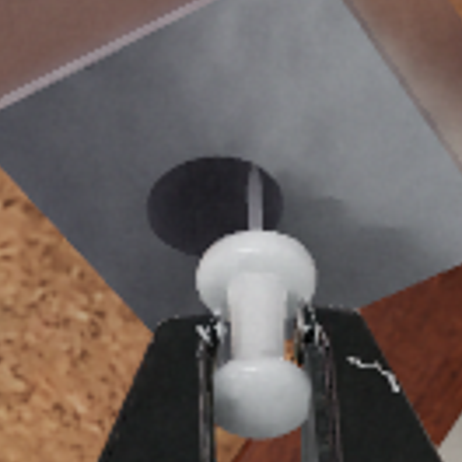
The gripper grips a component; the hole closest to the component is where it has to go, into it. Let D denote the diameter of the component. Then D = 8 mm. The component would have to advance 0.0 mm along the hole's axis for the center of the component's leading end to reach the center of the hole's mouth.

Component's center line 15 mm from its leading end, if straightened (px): [269, 313]
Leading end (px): [253, 162]
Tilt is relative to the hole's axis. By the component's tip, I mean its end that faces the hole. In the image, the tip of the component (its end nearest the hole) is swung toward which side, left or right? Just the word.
right
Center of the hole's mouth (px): [214, 207]
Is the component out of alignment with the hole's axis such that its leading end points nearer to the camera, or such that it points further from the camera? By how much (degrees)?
Further, 2 degrees
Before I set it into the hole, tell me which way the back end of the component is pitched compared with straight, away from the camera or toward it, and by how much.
Toward the camera by 2°
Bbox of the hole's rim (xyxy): [146, 156, 283, 256]
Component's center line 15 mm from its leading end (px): [257, 310]
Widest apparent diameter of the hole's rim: 138 px
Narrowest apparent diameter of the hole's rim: 100 px
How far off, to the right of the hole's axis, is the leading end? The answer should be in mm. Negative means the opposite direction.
3.1
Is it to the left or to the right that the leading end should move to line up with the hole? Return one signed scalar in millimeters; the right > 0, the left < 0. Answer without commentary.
-3.1
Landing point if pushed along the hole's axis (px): [253, 161]
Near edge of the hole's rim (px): [209, 156]
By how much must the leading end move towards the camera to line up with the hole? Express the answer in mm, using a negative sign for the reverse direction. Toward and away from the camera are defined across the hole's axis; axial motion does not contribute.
-4.1
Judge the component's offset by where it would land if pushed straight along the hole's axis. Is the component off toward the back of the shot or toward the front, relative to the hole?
Toward the front
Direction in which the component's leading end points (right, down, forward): [0.00, -0.68, 0.73]
